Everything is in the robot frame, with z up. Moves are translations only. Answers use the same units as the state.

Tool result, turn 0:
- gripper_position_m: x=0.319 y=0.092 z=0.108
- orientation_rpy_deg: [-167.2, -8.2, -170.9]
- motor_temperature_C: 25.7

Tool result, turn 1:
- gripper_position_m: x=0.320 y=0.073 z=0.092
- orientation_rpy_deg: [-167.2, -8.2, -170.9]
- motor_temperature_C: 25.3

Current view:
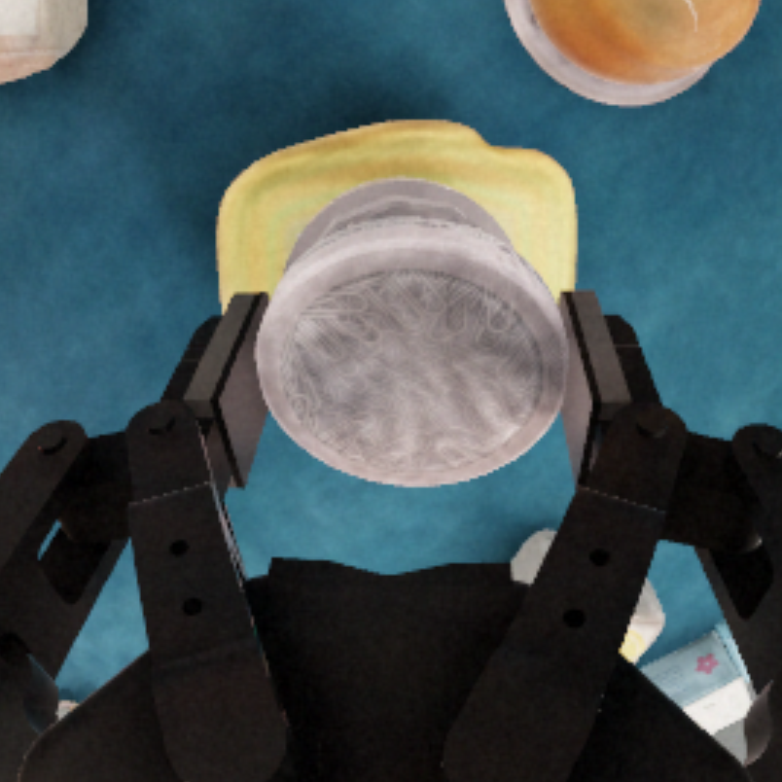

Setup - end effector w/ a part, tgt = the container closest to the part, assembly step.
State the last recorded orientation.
[-167.2, -8.2, -170.9]
